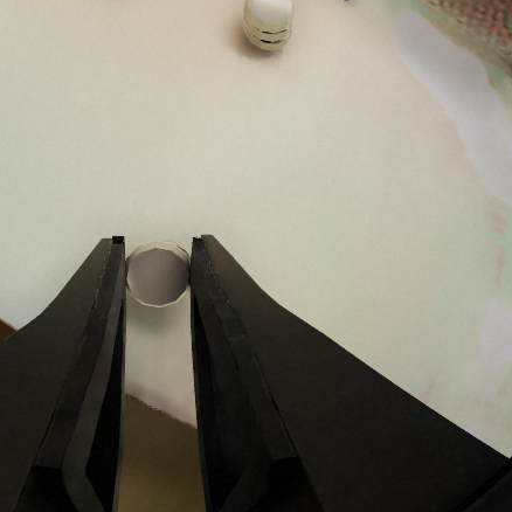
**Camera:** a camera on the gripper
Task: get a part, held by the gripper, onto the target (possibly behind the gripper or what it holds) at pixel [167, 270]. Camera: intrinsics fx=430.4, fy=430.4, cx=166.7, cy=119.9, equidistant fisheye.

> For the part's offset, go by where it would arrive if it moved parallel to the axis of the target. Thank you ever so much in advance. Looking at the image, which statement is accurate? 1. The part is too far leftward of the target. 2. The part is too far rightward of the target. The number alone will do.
1
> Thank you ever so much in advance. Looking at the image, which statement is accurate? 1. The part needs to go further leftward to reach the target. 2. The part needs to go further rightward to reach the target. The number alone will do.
2
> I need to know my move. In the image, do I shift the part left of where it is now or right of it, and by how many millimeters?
Right of it, 2.6 mm
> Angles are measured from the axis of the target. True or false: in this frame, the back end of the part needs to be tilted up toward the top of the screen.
True
